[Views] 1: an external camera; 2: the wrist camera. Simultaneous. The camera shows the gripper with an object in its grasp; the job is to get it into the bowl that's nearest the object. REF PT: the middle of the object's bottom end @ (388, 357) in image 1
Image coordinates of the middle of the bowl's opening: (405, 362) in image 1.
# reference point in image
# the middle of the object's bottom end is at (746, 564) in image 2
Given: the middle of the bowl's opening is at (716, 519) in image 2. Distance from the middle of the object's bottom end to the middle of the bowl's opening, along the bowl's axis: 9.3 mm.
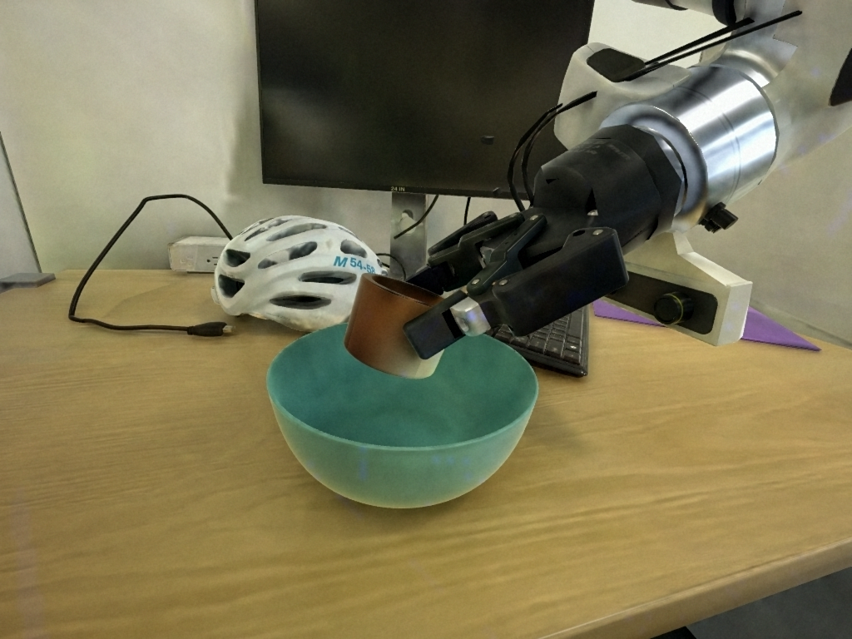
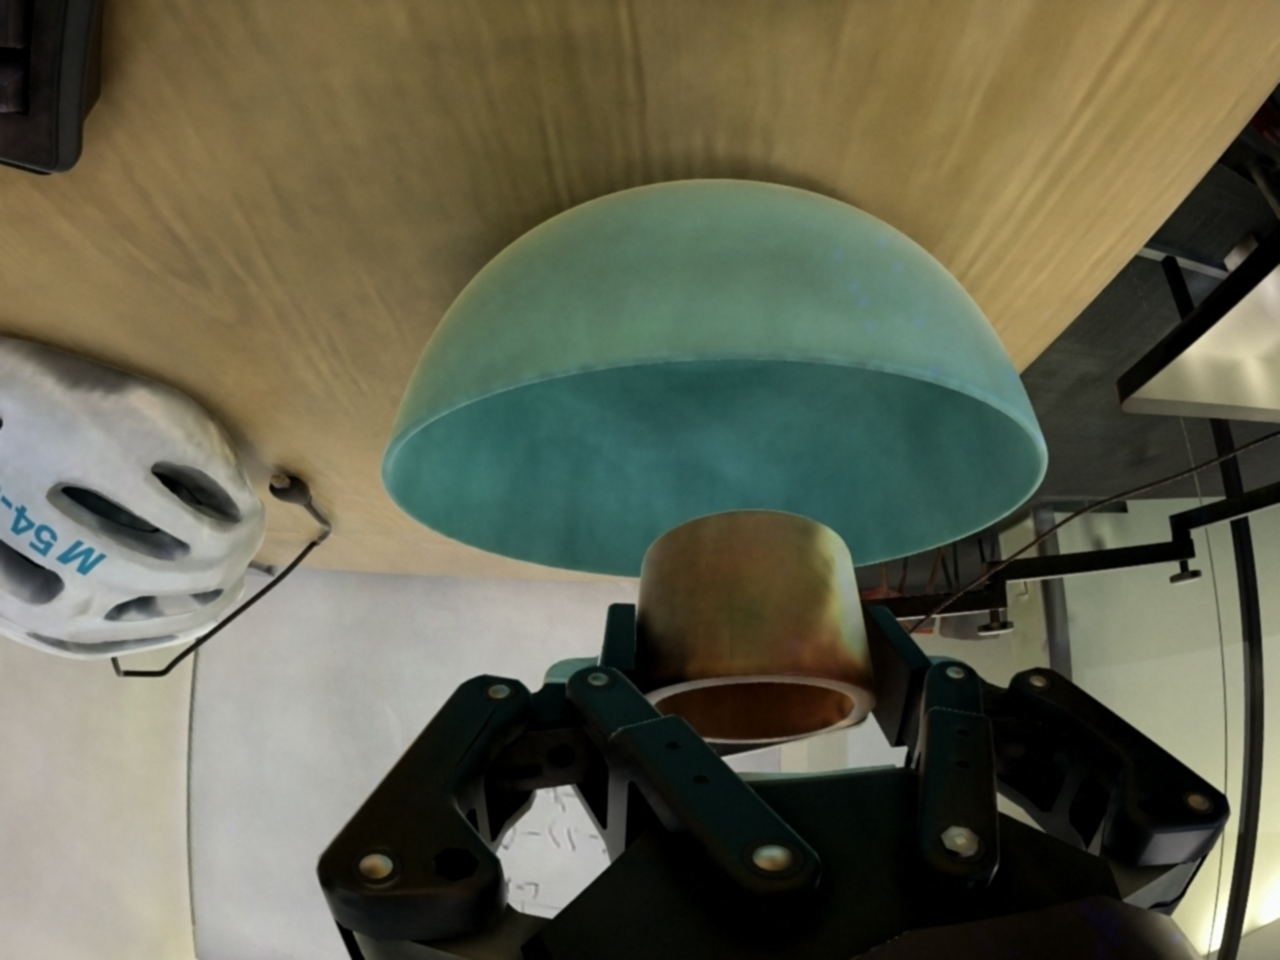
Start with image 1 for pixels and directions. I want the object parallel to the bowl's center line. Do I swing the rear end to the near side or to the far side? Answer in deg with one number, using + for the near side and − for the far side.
+6
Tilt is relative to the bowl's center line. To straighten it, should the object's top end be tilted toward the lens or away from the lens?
Toward the lens, 6 degrees.
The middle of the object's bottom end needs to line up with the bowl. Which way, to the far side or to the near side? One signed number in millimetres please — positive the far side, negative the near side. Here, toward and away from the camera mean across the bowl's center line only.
+12.4
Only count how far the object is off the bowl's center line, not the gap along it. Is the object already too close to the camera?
Yes
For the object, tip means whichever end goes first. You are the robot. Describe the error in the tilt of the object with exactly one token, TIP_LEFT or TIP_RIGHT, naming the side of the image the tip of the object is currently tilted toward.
TIP_LEFT
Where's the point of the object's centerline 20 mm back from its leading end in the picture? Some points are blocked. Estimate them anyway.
(399, 327)
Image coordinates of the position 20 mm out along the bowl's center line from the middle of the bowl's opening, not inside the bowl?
(407, 334)
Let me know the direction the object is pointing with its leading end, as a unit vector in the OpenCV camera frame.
[-0.34, 0.92, 0.20]
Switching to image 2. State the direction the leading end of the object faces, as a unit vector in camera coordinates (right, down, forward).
[0.06, -0.80, 0.60]
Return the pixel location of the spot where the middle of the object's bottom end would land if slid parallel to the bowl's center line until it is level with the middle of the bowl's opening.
(745, 532)
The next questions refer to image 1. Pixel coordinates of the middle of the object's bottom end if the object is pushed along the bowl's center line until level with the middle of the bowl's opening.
(388, 370)
